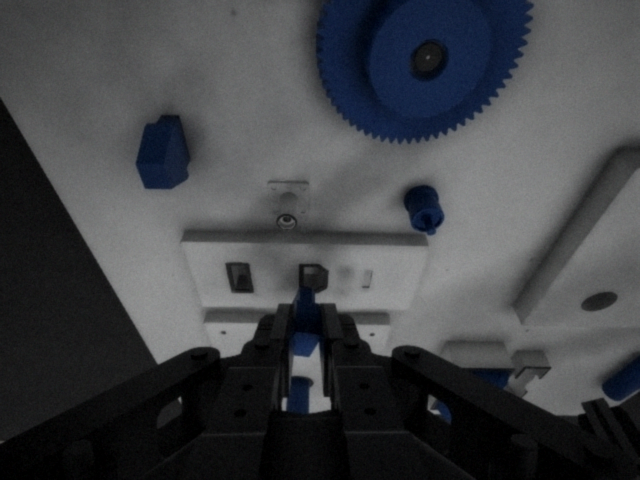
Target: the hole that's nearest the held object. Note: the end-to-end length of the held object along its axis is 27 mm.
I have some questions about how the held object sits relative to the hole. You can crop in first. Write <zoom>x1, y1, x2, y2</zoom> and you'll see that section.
<zoom>220, 230, 360, 370</zoom>
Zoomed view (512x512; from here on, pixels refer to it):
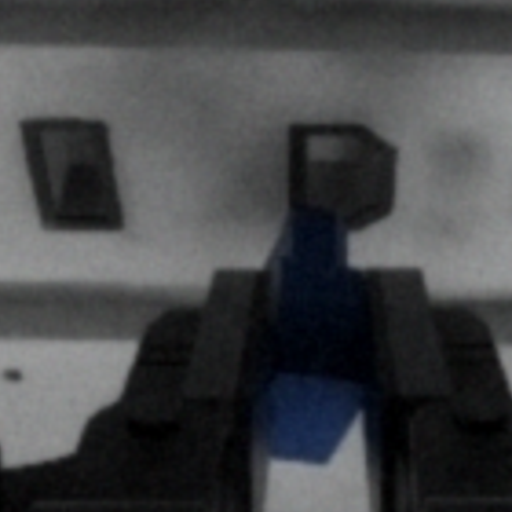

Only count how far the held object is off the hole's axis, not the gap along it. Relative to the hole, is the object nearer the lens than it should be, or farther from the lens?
Farther

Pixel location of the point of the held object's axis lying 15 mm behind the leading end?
x=304, y=338

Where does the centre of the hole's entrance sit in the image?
x=341, y=181

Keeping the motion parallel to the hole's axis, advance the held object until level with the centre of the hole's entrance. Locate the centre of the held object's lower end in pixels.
x=307, y=197

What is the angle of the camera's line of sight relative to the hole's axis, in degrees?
50

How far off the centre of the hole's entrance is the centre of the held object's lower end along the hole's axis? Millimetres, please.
8 mm

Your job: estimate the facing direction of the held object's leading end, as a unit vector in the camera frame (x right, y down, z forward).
[-0.02, -0.72, 0.70]

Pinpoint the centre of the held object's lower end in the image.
x=305, y=242

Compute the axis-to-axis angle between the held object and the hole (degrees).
2
